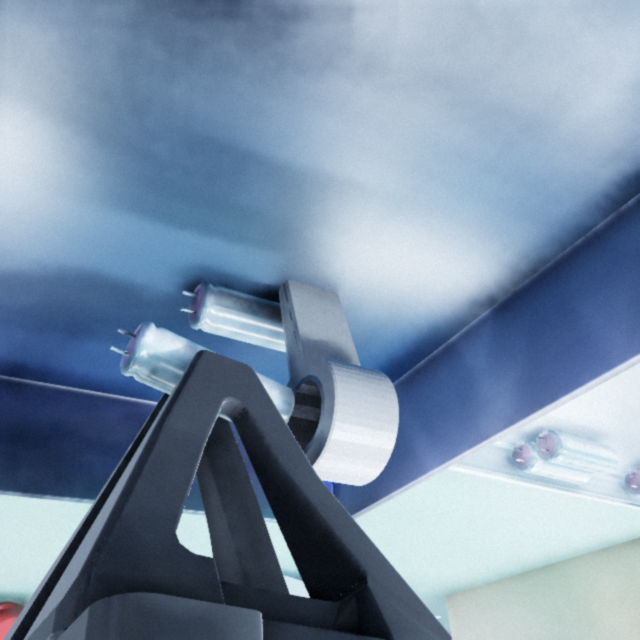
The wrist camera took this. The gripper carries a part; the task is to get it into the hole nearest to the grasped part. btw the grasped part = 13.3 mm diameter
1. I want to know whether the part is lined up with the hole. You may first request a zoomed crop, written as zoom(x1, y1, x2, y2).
zoom(40, 260, 370, 590)
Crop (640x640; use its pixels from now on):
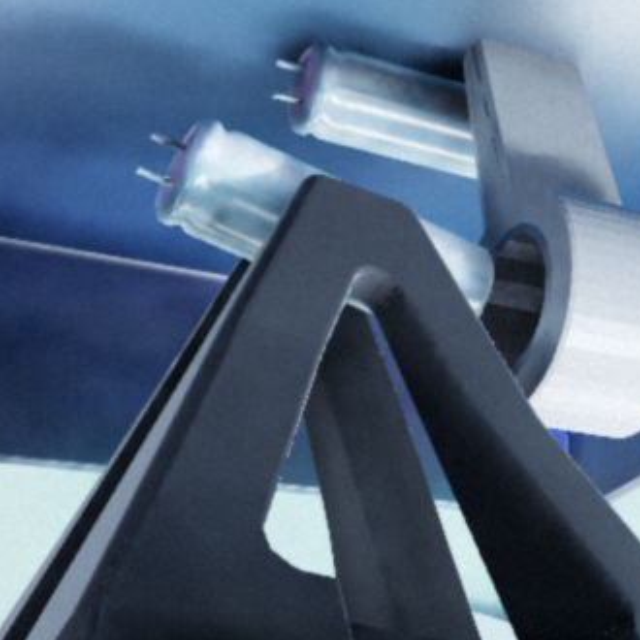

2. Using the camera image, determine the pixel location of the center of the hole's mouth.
[511, 299]

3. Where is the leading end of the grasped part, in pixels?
[468, 298]

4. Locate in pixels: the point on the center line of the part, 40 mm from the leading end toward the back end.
[181, 168]

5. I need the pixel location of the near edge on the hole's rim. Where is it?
[543, 305]

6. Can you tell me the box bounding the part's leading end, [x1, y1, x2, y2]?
[440, 249, 496, 348]

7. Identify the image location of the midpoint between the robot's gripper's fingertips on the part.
[327, 231]

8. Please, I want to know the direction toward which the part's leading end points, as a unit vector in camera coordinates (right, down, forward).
[0.82, 0.43, 0.37]

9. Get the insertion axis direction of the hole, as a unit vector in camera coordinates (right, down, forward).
[0.86, 0.24, 0.45]

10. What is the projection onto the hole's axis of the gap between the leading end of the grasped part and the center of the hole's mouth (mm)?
1.7 mm

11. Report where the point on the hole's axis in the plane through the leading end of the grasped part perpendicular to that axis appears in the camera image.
[499, 297]

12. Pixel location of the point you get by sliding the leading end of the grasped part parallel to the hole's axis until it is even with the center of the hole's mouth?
[480, 300]

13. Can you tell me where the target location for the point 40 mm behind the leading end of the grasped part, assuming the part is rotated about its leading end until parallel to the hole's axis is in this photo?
[160, 238]

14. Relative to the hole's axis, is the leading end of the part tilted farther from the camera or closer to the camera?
Closer

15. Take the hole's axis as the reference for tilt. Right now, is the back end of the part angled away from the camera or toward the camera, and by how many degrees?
Away from the camera, 2.8 degrees

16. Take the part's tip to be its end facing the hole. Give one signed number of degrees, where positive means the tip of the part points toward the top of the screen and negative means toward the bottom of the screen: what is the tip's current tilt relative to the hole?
-12.2

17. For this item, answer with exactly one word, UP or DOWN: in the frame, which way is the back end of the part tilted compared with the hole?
UP

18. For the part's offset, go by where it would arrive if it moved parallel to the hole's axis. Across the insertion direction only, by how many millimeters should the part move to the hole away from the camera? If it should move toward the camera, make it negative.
-8.8 mm

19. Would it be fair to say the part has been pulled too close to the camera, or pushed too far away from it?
pushed
